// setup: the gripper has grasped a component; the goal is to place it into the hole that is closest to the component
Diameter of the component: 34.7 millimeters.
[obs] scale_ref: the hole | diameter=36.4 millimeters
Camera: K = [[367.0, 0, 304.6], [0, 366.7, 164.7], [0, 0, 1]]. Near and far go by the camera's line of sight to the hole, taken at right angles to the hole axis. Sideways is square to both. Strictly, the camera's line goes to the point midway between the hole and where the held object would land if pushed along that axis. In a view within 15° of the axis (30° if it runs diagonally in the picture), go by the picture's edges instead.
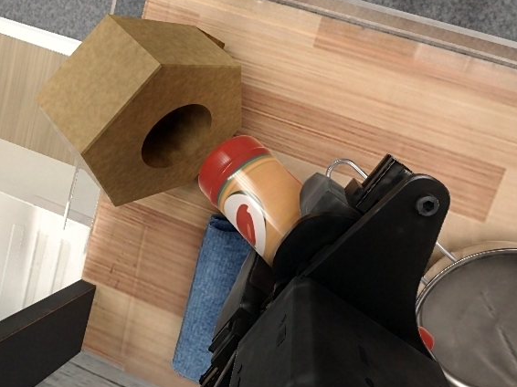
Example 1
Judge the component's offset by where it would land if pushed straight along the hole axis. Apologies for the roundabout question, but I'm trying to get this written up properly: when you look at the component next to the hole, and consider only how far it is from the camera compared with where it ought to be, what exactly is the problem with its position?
It's too far from the camera
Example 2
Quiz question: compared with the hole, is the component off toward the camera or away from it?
Away from it
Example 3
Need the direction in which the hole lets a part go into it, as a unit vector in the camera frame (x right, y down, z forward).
[-0.71, -0.64, 0.29]
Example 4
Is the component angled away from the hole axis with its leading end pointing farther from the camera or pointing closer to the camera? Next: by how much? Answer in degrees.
farther, 5°
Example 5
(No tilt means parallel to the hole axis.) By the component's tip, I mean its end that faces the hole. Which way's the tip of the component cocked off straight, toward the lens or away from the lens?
Away
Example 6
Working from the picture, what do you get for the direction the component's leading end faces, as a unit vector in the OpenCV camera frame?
[-0.69, -0.62, 0.38]
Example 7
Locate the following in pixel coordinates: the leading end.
(226, 161)
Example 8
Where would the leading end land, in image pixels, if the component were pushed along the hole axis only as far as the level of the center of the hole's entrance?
(198, 134)
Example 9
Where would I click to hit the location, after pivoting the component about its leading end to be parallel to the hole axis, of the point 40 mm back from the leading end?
(287, 220)
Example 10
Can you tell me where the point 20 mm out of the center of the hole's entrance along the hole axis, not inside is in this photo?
(207, 165)
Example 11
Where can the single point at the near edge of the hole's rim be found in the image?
(159, 119)
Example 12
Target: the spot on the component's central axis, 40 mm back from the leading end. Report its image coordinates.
(284, 220)
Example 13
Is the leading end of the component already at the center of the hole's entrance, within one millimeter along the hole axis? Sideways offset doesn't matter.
no
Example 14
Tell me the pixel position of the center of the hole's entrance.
(178, 137)
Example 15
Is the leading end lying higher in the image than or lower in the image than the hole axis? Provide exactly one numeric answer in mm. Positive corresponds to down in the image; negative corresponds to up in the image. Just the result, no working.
-7.4
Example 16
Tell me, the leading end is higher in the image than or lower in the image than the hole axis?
higher
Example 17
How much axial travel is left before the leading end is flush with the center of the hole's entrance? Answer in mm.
20.4 mm
